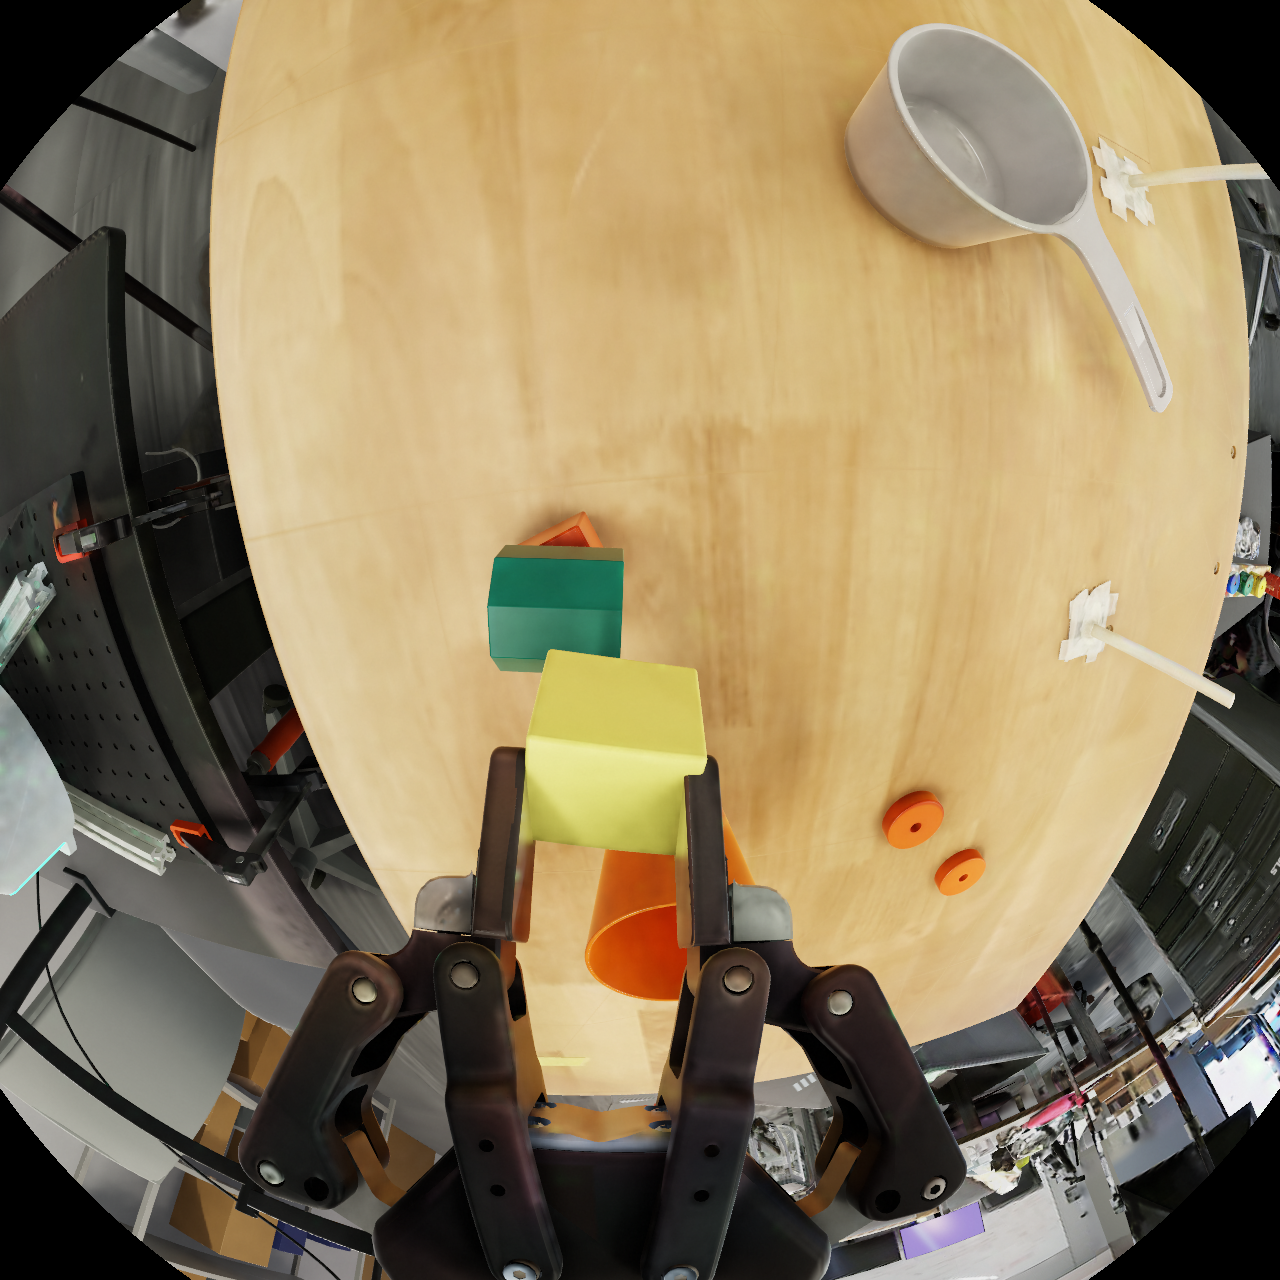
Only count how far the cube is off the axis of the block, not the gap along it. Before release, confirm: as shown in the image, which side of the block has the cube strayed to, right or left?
Right
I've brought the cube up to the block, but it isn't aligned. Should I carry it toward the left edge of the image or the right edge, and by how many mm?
The left edge, 18 mm
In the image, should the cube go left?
Yes
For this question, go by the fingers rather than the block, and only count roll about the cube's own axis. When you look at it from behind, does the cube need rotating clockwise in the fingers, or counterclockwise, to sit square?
counterclockwise
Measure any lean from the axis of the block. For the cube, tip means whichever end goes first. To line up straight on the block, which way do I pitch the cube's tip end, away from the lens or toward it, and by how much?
Away from the lens, 2°
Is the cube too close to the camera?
No.
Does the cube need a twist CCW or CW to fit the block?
It needs a 5° twist CCW.
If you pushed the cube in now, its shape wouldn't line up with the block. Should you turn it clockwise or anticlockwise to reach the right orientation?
Turn it anticlockwise.
